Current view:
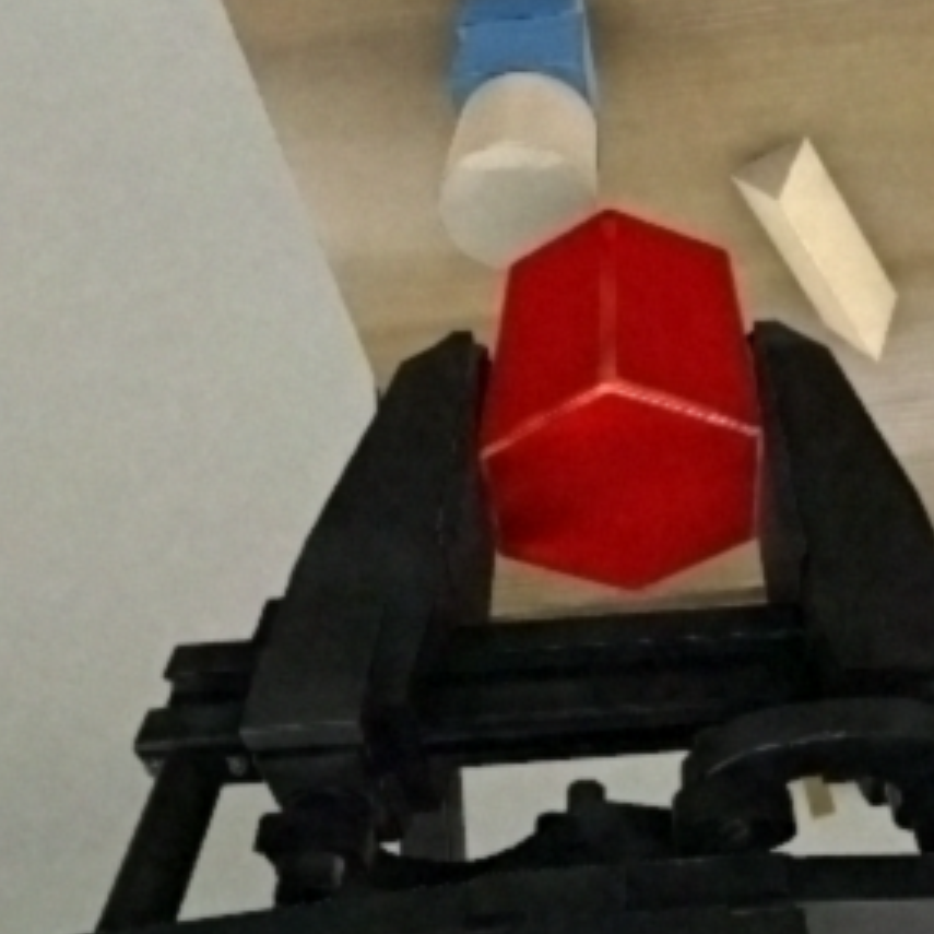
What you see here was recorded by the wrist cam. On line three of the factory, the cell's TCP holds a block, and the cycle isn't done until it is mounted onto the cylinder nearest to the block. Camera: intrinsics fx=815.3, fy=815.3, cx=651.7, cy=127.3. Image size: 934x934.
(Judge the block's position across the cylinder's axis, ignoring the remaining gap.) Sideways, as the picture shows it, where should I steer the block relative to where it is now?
Further left
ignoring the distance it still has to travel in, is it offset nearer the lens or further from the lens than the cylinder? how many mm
further from the lens, 9 mm
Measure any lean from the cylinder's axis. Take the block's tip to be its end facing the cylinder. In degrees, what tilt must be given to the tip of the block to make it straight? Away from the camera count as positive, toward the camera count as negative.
-2°
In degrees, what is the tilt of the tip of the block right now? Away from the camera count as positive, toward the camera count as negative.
+2°
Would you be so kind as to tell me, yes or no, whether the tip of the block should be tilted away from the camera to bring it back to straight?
No
